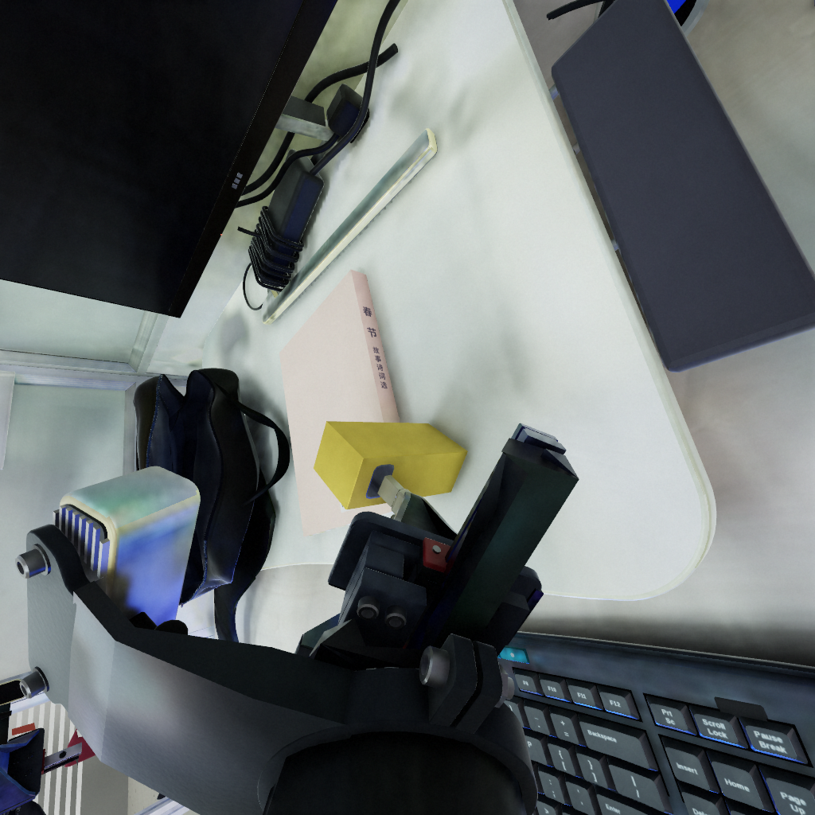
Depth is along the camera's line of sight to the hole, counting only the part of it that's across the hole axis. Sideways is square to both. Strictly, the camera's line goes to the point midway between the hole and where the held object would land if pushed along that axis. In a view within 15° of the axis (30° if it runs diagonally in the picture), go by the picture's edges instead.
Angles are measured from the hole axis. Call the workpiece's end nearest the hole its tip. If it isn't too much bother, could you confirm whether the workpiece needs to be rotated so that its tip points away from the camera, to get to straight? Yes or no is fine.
Yes
